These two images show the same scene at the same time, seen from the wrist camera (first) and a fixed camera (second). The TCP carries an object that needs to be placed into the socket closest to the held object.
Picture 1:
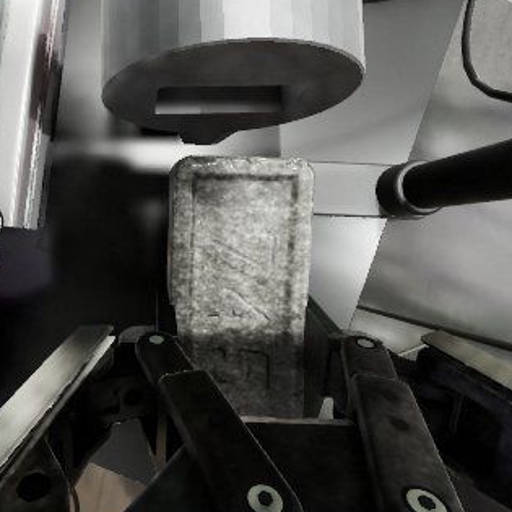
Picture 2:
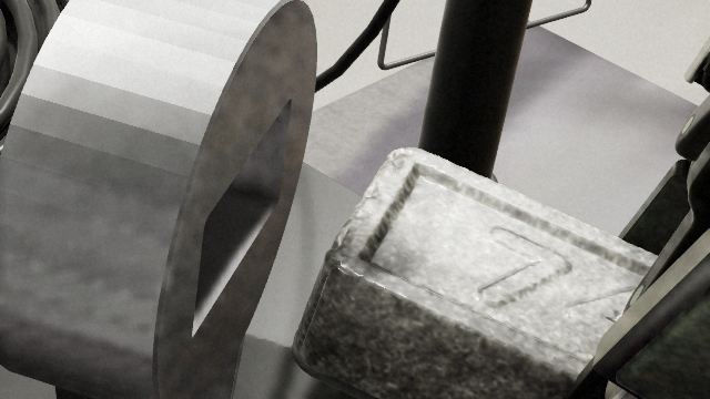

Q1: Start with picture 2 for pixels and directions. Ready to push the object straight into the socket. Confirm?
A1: Not yet. Swing the object's tail end 7 degrees toward the top of the picture and 4 degrees toward the viewer, pivoting on its leading end. Move the object 1 mm toward the top of the picture and 7 mm toward the viewer. Then push it straight in.
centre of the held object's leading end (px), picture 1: (236, 155)
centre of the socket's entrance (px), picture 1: (225, 100)
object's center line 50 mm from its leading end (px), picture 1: (232, 284)
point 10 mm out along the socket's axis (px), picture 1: (226, 127)
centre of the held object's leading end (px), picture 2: (337, 244)
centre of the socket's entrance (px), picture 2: (244, 211)
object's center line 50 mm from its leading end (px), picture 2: (556, 342)
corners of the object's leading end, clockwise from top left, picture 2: (387, 142), (354, 234), (284, 353), (317, 256)
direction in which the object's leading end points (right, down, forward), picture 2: [-0.91, -0.40, 0.10]
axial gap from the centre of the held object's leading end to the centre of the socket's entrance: 20 mm
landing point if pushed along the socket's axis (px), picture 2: (250, 218)
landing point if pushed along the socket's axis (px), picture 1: (235, 105)

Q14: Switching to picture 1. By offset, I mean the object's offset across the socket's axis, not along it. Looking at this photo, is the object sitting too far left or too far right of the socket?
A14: It's sitting too far right.

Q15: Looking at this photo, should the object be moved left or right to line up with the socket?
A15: It should be moved left.
